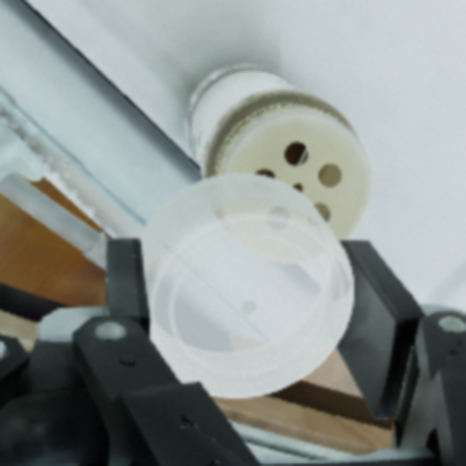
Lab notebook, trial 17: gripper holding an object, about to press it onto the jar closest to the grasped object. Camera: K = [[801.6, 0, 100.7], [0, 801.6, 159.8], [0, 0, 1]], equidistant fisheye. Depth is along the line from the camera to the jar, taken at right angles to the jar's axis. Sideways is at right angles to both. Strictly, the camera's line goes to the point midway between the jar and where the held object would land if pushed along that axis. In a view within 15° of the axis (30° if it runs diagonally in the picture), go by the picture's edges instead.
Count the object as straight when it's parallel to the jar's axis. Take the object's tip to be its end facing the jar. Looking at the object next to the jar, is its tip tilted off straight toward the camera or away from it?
Its tip is tilted off toward the camera.
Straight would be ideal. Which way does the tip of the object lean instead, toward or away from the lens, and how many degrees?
Toward the lens, 6.3°
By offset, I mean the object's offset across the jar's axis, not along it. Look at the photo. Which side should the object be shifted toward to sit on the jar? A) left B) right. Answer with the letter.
B
